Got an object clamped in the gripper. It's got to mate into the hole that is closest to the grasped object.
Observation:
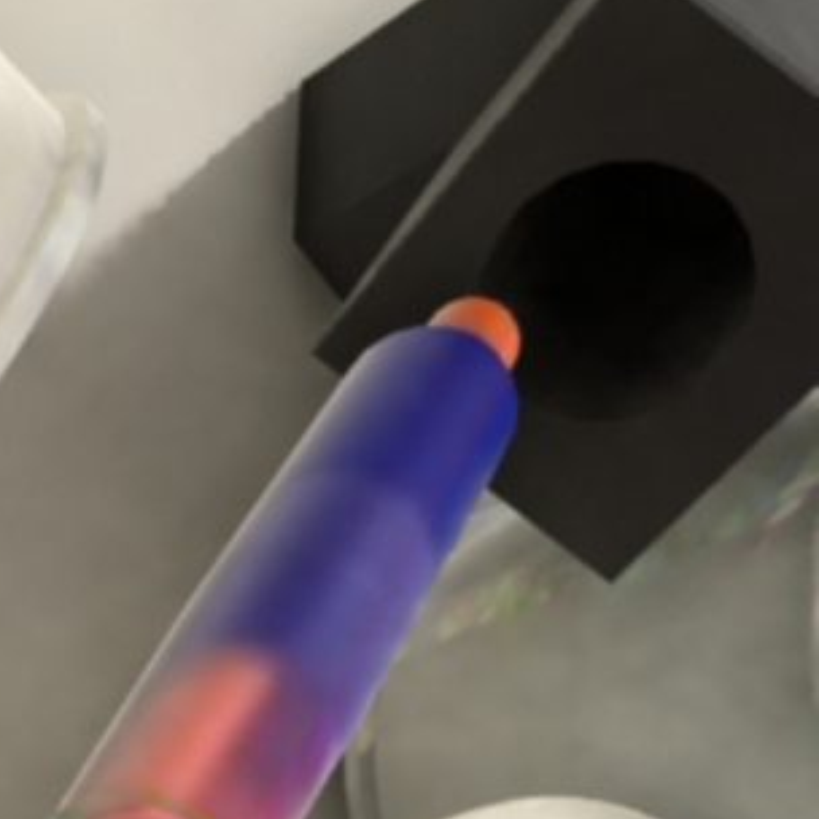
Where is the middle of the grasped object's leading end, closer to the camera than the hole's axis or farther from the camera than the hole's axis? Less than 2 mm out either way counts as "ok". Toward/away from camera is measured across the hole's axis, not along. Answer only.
ok
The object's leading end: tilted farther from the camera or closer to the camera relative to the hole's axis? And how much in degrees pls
farther, 1°
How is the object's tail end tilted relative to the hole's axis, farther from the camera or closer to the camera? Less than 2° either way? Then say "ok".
ok
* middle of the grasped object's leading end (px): (476, 334)
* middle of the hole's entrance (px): (611, 295)
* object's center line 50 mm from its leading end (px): (228, 741)
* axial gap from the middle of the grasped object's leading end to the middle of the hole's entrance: 9 mm
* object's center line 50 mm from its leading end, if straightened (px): (220, 747)
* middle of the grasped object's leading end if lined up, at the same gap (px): (578, 355)
